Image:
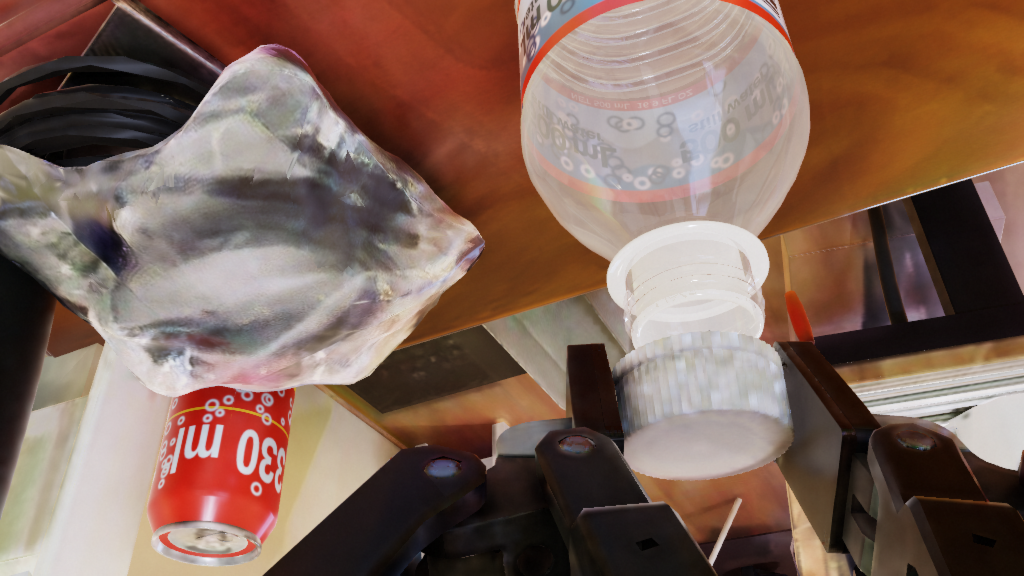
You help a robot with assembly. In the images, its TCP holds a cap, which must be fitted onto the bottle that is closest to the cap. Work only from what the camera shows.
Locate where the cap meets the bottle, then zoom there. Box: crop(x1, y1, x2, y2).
crop(560, 230, 820, 490)
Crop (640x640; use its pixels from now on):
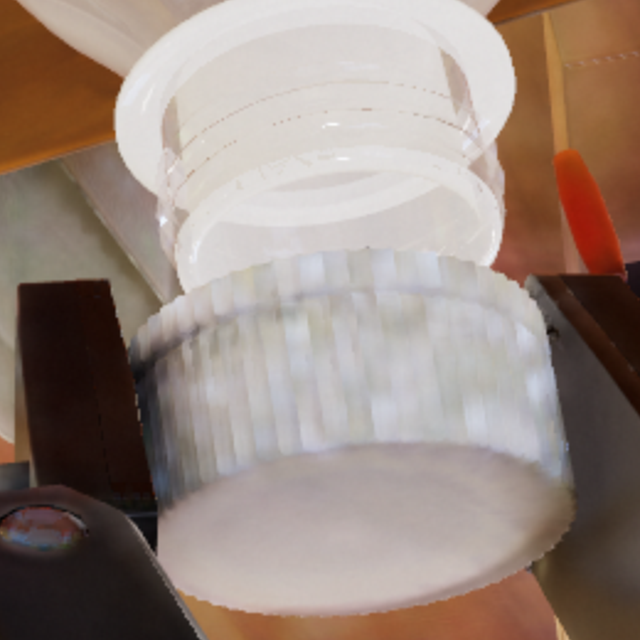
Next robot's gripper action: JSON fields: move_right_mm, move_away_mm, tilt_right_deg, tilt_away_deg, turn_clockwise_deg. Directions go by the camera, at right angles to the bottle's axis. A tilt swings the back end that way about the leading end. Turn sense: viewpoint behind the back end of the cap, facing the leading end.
{"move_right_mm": 1.8, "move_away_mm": 5.2, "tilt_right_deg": 0, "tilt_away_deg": -2, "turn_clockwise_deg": 0}
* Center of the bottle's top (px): (338, 255)
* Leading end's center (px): (329, 352)
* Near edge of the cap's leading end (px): (310, 247)
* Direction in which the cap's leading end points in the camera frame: [-0.03, -0.82, 0.57]
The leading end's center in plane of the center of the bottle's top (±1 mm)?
No
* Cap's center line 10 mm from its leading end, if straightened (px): (349, 475)
